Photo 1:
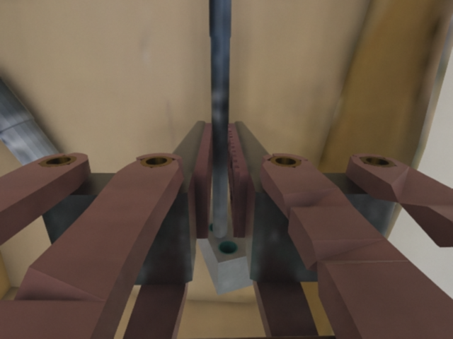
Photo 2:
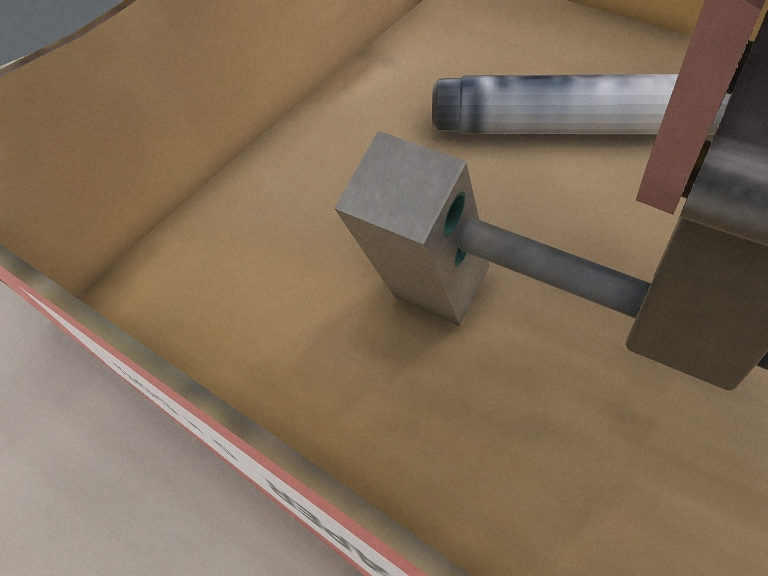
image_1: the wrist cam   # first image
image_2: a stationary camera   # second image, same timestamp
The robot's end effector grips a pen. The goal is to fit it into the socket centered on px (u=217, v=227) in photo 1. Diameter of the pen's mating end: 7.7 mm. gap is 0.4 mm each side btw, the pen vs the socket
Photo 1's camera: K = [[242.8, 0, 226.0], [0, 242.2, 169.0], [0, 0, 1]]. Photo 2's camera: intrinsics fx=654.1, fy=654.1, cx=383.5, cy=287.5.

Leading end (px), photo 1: (220, 234)
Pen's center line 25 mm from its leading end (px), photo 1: (220, 193)
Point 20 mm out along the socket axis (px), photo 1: (217, 196)
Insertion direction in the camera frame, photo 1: [-0.02, 0.92, 0.39]
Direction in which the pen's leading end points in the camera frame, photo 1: [-0.01, 0.92, 0.38]
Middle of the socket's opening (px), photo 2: (464, 246)
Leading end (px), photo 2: (464, 233)
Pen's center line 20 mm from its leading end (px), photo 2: (549, 265)
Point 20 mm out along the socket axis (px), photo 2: (545, 279)
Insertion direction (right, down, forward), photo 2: [-0.86, -0.38, 0.35]
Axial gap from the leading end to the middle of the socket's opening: 0.5 mm
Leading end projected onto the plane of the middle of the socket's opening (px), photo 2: (462, 232)
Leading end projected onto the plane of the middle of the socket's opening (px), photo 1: (220, 234)

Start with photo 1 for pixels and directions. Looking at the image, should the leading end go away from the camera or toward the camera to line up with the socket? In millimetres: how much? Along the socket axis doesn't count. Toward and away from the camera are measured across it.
6.7 mm away

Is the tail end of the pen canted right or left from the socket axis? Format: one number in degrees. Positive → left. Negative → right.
1
